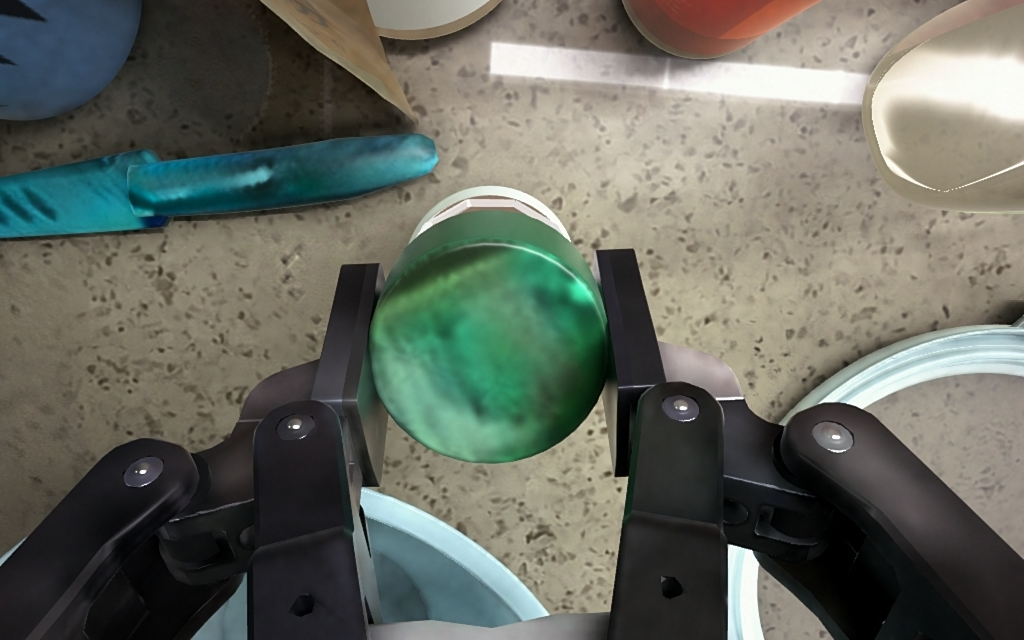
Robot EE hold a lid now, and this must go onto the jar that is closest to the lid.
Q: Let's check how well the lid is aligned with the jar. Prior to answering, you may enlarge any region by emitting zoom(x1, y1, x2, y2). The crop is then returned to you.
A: zoom(290, 100, 700, 510)
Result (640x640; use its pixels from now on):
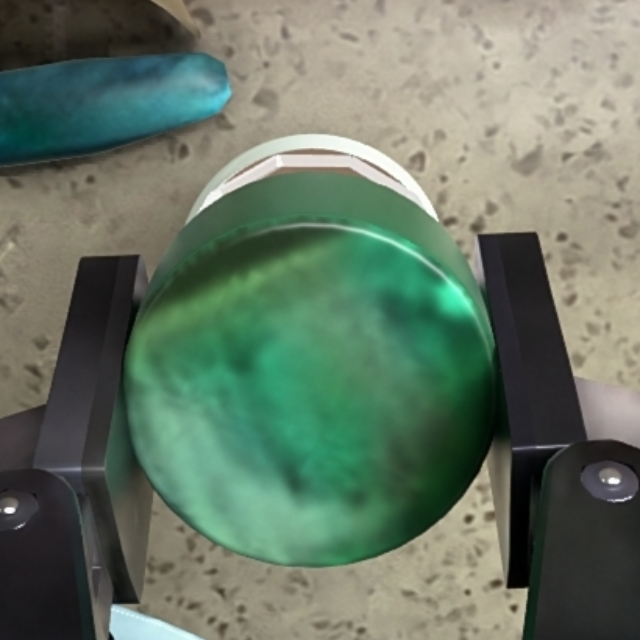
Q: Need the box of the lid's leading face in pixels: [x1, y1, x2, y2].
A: [142, 170, 484, 495]
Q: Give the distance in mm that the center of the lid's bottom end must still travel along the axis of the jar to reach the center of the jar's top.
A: Can't tell exactly when looking along the axis: roughly 0 to 15 mm. A side view would help.
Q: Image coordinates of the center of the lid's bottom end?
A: [314, 342]
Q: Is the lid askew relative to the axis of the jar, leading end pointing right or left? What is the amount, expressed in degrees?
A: 1° right
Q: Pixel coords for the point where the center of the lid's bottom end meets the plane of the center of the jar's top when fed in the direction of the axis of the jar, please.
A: [314, 334]
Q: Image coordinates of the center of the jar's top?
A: [313, 296]
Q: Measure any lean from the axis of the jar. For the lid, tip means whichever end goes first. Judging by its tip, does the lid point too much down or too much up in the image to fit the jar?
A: up
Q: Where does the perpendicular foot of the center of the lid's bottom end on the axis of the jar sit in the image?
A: [313, 303]
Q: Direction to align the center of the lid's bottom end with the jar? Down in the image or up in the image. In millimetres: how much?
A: 4.7 mm up
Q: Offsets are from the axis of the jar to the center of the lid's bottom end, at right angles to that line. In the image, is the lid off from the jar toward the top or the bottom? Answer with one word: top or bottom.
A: bottom
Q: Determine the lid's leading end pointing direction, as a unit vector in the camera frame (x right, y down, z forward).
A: [-0.01, -0.38, 0.93]
